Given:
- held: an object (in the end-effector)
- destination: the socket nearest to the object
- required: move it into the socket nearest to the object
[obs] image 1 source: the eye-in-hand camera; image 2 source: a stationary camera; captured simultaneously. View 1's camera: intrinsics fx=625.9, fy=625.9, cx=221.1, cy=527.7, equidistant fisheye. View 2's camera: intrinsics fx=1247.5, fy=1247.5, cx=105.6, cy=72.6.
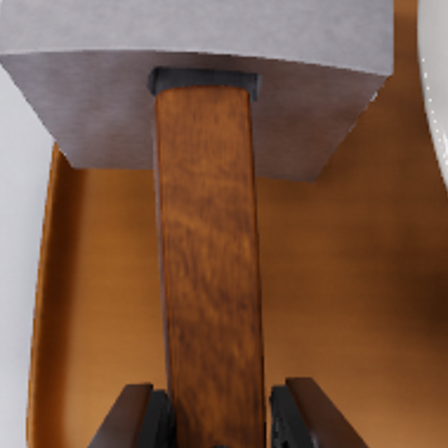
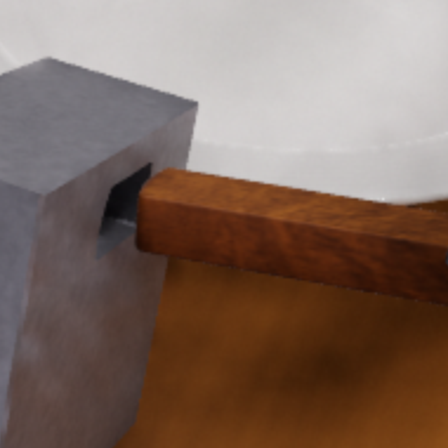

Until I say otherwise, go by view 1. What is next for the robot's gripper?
Tilt the object's tail end 7 deg to the left and 7 deg away from the viewer, pivoting on its leading end. Twist it 2 deg clockwise, as seen from its tail end. Shift the object 0.18 cm away from the viewer. Then push it straight in.
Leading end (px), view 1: (199, 96)
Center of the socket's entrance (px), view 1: (202, 84)
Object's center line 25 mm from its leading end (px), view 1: (206, 233)
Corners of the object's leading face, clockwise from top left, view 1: (149, 86), (246, 80), (245, 108), (155, 113)
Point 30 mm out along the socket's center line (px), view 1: (188, 250)
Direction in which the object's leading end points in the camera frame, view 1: [-0.05, -0.98, -0.17]
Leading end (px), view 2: (143, 206)
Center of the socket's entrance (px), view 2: (124, 210)
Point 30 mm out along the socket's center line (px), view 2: (295, 269)
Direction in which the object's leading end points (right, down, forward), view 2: [-0.95, -0.13, 0.29]
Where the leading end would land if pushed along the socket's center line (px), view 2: (125, 200)
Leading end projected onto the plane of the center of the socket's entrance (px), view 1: (200, 79)
